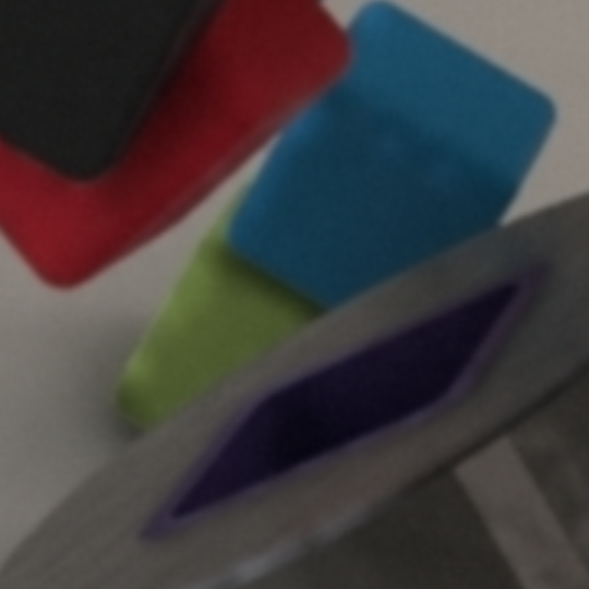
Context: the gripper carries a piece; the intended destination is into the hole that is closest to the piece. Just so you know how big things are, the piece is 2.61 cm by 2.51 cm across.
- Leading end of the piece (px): (214, 178)
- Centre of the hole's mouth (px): (347, 399)
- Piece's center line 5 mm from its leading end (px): (176, 132)
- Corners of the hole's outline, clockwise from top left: (263, 396), (528, 275), (441, 402), (160, 526)
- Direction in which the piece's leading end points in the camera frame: [0.64, 0.76, -0.10]
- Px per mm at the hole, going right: 12.0
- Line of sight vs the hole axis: 77.4°
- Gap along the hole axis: 21.6 mm
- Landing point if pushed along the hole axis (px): (345, 398)
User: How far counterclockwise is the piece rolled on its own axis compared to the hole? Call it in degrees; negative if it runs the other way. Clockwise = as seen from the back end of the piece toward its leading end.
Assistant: 1.3
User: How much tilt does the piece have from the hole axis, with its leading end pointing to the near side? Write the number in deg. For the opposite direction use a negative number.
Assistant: 13.1
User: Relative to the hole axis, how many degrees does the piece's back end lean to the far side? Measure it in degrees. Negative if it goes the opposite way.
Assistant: 13.1
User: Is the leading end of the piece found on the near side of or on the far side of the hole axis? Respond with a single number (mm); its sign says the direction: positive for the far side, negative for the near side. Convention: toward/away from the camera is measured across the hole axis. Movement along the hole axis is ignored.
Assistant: 0.3
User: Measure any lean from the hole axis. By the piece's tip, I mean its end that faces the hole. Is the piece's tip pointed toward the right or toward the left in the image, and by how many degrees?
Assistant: Toward the right, 9.3°
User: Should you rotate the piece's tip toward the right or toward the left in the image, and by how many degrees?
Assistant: Toward the left, 9.3°
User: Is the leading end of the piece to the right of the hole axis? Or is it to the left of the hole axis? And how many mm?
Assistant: Left, 0.1 mm
